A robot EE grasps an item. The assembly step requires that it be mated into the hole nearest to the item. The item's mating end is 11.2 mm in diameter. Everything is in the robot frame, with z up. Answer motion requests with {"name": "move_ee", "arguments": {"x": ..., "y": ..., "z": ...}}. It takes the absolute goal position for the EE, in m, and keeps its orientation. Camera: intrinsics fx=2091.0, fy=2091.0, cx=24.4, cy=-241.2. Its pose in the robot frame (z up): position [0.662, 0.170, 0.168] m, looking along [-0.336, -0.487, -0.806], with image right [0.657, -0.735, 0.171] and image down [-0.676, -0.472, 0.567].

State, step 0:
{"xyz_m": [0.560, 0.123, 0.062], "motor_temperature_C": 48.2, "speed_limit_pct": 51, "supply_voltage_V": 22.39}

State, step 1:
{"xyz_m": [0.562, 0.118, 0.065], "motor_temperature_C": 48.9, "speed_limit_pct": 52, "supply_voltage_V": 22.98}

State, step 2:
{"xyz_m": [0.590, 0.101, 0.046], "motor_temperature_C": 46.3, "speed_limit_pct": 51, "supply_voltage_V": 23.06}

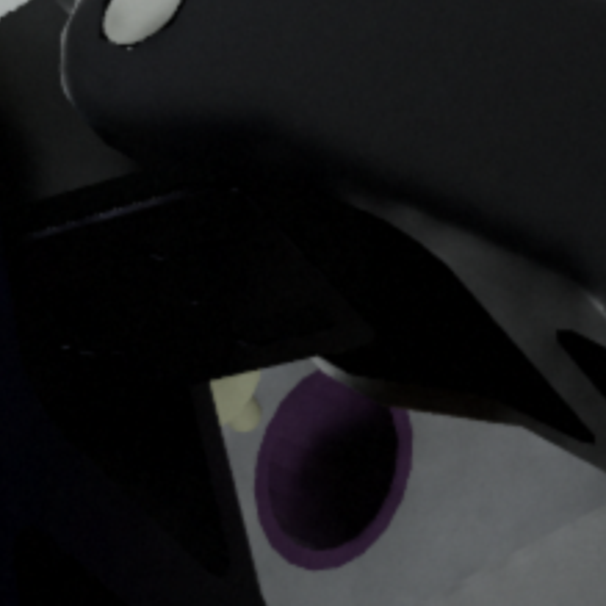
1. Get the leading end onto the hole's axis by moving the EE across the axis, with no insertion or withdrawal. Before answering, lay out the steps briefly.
Now at [0.590, 0.101, 0.046]
Move by [0.002, 0.000, 0.003]
x: 0.590 + 0.002 = 0.592
y: 0.101 + 0.000 = 0.101
z: 0.046 + 0.003 = 0.049
Answer: {"name": "move_ee", "arguments": {"x": 0.592, "y": 0.101, "z": 0.049}}

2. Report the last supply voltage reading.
23.06 V
